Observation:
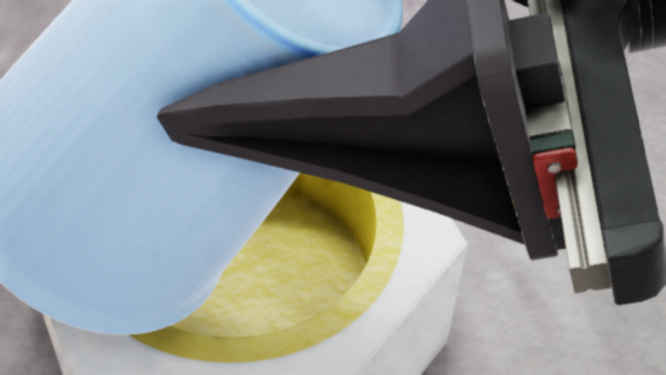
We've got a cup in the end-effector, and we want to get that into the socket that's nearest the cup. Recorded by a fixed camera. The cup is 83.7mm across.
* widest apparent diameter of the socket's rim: 283 px
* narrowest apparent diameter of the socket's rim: 221 px
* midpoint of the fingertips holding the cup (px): x=177, y=17
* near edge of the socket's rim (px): x=254, y=335
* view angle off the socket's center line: 38°
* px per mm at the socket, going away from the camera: 2.6
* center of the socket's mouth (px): x=235, y=217
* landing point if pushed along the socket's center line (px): x=107, y=260
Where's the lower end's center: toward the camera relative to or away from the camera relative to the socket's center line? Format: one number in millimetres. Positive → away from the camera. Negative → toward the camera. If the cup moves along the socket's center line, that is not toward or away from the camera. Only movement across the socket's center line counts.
-11
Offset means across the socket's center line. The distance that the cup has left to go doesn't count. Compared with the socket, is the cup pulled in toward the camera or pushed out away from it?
Pulled in
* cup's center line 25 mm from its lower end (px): x=135, y=151
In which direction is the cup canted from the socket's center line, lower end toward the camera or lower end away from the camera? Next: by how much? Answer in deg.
away, 8°
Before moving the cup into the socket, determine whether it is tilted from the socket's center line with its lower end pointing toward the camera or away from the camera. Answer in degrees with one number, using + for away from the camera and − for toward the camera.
+8
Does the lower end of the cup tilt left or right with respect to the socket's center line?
left
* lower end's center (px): x=95, y=198
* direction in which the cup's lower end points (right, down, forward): [-0.55, 0.50, 0.66]
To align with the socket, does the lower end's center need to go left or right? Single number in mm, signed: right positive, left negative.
+40
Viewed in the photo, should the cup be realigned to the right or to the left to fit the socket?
Right
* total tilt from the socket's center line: 32°
